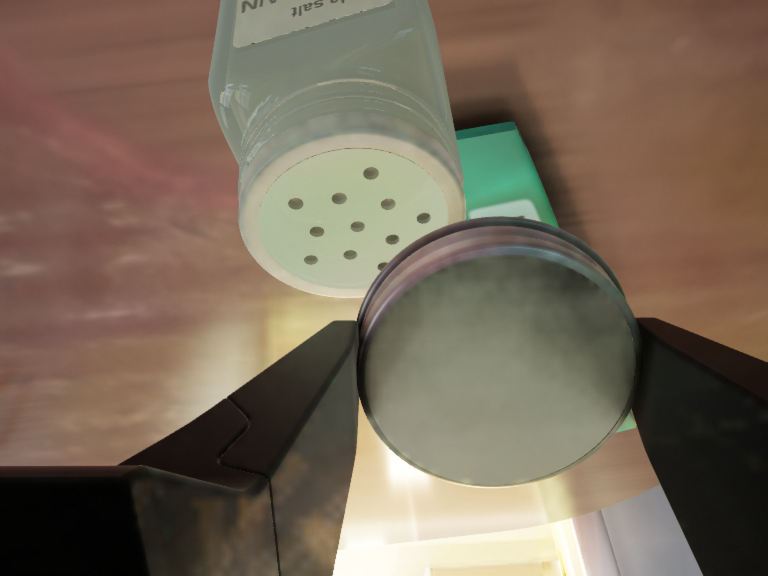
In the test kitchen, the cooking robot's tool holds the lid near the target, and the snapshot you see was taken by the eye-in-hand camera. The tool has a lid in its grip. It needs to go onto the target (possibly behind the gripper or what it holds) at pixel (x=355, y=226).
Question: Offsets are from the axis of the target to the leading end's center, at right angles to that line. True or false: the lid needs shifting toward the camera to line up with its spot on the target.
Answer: True

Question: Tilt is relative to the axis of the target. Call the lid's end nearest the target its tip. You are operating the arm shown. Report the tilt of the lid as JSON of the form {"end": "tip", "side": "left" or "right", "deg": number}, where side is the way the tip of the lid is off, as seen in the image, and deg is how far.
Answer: {"end": "tip", "side": "right", "deg": 3}

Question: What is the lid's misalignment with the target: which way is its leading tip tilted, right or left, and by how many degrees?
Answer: Right, 3 degrees

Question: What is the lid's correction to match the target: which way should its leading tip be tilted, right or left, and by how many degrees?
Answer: Left, 3 degrees

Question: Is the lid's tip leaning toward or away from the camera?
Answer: It's leaning away from the camera.

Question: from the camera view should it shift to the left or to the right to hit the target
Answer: to the left
